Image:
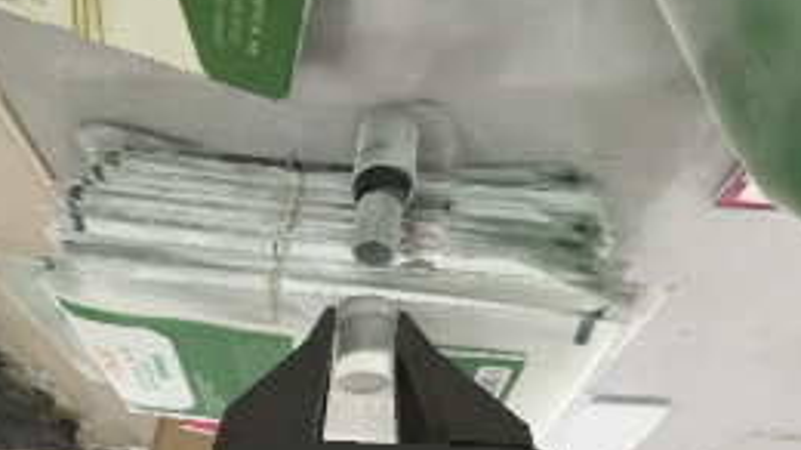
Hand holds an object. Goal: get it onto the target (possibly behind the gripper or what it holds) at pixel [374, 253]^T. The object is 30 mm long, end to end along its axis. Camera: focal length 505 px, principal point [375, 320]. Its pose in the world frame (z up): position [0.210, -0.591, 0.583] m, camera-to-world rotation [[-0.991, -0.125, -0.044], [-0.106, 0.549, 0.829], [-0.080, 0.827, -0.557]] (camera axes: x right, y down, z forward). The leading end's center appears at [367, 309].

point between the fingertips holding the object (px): [365, 321]
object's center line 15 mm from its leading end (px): [365, 345]
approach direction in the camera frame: [0.08, -0.83, 0.56]
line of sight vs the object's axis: 55°
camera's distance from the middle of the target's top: 18.5 cm
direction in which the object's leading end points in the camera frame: [0.04, -0.83, 0.55]
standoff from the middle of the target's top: 18.6 mm
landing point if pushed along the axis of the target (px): [371, 270]
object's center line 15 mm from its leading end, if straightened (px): [363, 345]
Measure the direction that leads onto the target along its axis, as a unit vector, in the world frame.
[0.00, 0.00, -1.00]
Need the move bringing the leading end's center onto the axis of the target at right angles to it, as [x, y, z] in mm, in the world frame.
[0.2, -9.6, 0.0]
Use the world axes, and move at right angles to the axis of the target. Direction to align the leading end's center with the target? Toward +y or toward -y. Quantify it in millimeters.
-y, 9.6 mm
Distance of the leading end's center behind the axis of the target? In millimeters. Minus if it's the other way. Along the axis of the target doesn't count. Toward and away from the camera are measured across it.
9.6
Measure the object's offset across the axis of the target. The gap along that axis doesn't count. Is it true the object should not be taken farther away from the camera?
Yes
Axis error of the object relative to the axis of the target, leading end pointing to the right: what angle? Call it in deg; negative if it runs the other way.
-2
